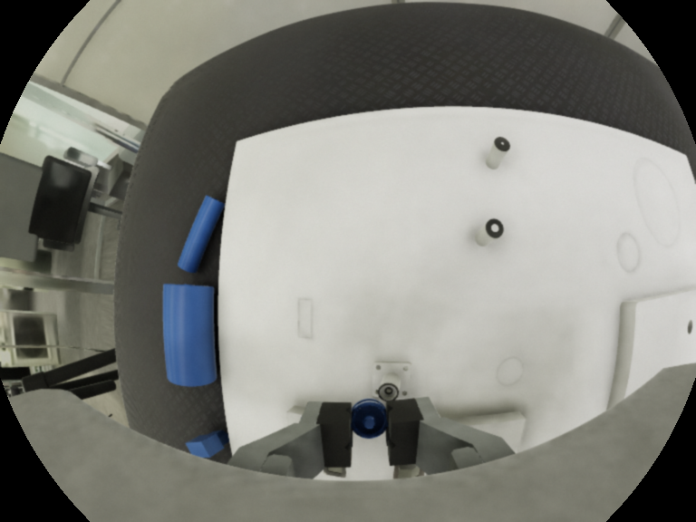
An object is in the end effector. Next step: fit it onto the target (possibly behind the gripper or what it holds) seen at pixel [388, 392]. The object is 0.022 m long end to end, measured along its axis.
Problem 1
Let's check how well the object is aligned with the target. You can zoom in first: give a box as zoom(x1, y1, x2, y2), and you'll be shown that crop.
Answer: zoom(320, 340, 450, 470)
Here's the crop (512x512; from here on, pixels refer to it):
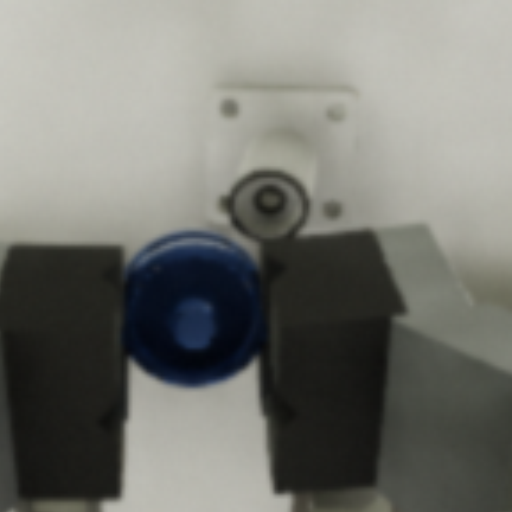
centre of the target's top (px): [267, 208]
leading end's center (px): [191, 297]
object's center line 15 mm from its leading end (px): [193, 316]
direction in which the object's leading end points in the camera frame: [0.06, 0.47, 0.88]
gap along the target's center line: 4.6 mm
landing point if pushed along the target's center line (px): [199, 278]
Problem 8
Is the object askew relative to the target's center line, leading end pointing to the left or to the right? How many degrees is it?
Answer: 4° left
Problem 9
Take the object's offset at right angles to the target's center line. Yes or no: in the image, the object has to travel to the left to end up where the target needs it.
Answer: No
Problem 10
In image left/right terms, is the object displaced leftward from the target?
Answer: Yes
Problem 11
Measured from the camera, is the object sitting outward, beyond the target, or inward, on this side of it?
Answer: Outward
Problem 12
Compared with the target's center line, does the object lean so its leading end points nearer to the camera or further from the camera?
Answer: further
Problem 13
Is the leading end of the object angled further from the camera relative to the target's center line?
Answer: yes
